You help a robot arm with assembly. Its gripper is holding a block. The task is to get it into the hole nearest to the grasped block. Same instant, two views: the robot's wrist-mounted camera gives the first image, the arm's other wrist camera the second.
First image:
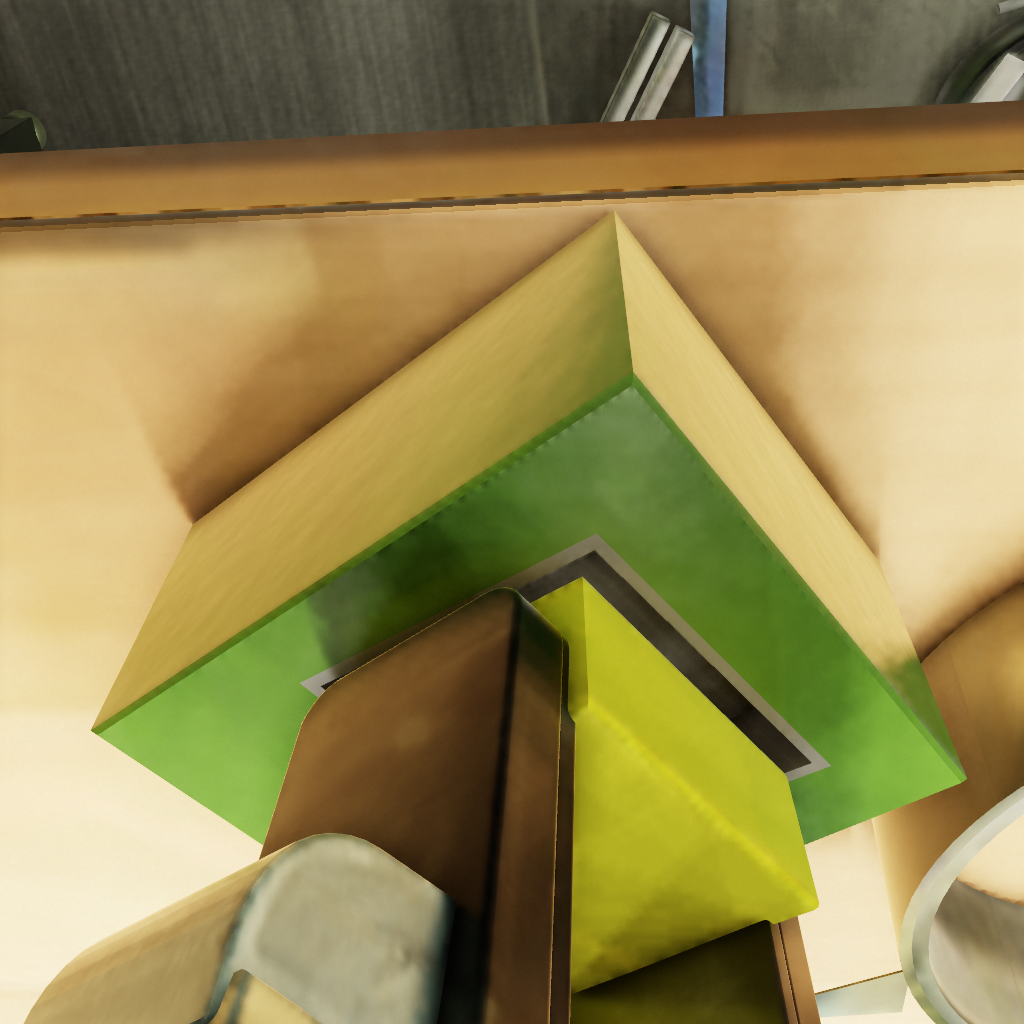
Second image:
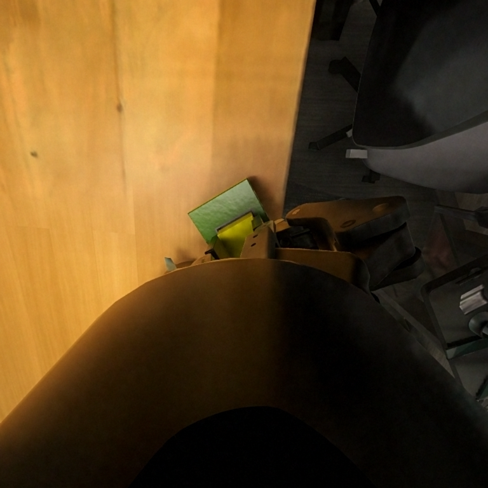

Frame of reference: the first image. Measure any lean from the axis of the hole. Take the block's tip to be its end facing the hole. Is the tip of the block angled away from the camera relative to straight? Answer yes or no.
yes
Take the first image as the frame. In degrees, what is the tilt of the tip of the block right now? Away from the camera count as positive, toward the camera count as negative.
+2°
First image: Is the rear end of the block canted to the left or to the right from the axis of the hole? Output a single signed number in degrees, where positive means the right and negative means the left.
1
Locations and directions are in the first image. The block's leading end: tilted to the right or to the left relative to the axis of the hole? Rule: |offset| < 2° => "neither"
neither
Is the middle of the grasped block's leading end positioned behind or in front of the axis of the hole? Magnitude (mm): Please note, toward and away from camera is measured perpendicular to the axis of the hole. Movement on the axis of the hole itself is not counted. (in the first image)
In front, 0.1 mm
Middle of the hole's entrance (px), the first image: (570, 725)
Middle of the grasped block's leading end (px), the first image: (564, 734)
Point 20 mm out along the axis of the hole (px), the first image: (572, 932)
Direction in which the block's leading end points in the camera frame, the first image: [0.03, -0.56, 0.83]
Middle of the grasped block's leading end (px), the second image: (241, 235)
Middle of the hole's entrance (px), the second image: (241, 235)
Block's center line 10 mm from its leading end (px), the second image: (242, 239)
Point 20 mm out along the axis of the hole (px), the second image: (241, 243)
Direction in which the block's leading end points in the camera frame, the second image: [-0.02, -0.34, 0.94]
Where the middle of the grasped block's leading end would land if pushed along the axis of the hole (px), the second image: (242, 235)
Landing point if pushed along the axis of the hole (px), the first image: (563, 724)
